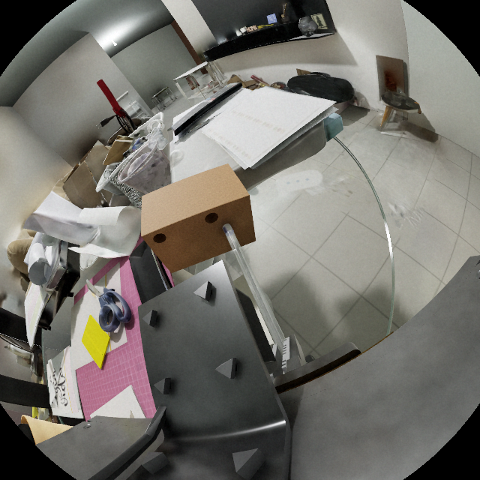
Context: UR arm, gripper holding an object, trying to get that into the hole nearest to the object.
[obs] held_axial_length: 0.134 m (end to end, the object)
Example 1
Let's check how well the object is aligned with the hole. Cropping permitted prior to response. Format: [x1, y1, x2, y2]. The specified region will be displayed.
[180, 190, 280, 290]
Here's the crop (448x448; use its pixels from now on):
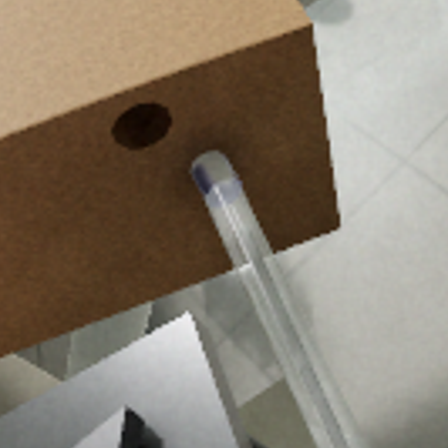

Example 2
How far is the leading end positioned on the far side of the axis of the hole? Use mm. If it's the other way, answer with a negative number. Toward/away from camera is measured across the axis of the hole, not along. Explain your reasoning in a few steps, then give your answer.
Leading end at (207, 164), hole at (141, 126)
Gap along the axis ≈ 3.7 mm
Pushed straight in, it lands at (202, 152)
Its miss has a component of 47.9 px away from the camera
Scale that way ≈ 3.49 px/mm
Offset = 47.9 / 3.49 = 13.7 mm
Answer: +13.7

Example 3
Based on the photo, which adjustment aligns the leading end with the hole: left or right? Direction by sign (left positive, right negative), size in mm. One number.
+9.2

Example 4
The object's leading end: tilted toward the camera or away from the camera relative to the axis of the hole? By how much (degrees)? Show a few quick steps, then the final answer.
Leading end at (207, 164)
50 mm back along its center line: (298, 358)
If it were straight, that would be at (295, 360)
The difference has a component of 0.6 px toward the camera
At about 2.81 px/mm, that's 0.6 / 2.81 = 0.2 mm
Its tail end leans asin(0.2 / 50) = 0° that way
Answer: 0°

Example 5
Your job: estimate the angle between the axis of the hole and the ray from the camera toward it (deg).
43

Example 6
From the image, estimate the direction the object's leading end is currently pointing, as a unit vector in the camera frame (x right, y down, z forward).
[-0.35, -0.71, 0.61]

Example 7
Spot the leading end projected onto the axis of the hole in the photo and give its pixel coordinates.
(146, 138)

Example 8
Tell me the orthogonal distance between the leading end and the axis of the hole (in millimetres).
16.5
